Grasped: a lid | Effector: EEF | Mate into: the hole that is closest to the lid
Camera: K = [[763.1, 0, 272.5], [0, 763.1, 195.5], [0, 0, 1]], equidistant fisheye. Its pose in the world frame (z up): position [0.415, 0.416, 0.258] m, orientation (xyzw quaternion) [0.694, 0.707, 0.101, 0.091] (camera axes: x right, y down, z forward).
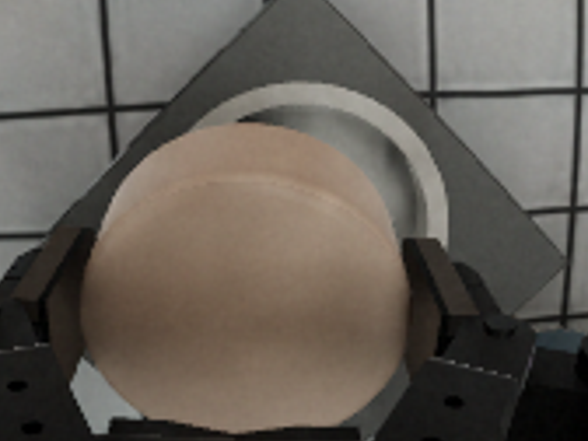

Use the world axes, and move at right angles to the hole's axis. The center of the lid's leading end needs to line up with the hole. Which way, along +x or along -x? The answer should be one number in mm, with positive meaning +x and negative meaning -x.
3.9
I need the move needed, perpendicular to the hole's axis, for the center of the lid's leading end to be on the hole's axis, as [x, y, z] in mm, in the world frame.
[3.9, 13.0, 0.0]
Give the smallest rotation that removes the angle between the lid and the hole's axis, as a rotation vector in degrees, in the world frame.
[0, -11, 0]
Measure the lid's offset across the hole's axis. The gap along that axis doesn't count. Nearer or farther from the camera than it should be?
nearer
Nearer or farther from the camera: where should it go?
farther
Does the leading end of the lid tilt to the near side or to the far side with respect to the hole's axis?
Near side
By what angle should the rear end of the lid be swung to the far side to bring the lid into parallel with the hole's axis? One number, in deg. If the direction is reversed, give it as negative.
-10.9
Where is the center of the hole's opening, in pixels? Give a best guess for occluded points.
(300, 232)
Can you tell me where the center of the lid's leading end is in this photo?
(247, 260)
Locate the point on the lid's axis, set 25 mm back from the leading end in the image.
(244, 329)
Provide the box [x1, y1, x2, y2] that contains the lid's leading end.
[102, 122, 394, 373]
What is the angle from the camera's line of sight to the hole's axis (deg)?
18.6°
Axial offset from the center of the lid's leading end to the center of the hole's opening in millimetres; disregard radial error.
Hard to tell at this size: probably 22 to 43 mm. A closer look would help.
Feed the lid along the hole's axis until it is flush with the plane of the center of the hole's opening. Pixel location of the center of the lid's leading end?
(250, 217)
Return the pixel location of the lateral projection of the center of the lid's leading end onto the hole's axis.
(307, 277)
